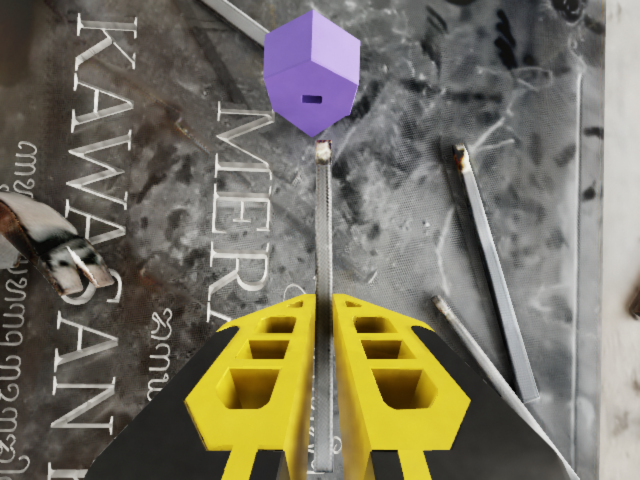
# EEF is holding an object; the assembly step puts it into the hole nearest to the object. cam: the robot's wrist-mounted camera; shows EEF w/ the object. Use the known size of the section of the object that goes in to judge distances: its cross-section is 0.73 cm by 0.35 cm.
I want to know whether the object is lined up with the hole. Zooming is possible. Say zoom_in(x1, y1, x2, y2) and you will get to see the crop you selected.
zoom_in(260, 70, 410, 220)
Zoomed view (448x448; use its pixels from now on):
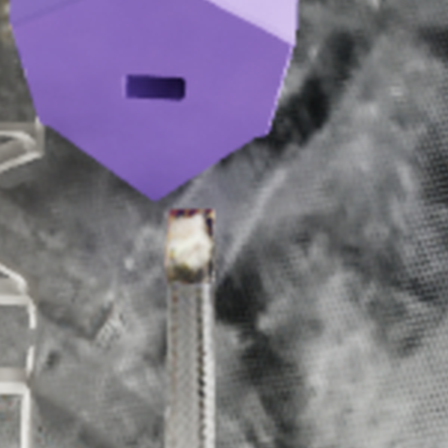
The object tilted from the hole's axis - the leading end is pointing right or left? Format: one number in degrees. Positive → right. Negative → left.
-1.7
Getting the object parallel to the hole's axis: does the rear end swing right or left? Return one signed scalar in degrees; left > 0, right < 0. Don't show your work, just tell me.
1.7
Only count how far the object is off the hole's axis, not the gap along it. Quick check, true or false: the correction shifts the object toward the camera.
True
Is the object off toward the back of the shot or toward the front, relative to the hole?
Toward the back
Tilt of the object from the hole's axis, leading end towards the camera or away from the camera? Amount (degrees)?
away, 1.3 degrees
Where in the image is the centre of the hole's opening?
(153, 87)
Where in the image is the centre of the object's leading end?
(190, 209)
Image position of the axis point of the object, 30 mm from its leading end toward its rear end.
(190, 417)
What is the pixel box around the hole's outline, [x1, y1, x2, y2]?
[120, 74, 186, 100]
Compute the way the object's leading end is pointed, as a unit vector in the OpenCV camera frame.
[0.00, -1.00, 0.04]
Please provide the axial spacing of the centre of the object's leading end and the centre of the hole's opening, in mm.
16 mm
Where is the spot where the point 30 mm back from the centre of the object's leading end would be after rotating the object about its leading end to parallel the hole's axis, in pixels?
(184, 417)
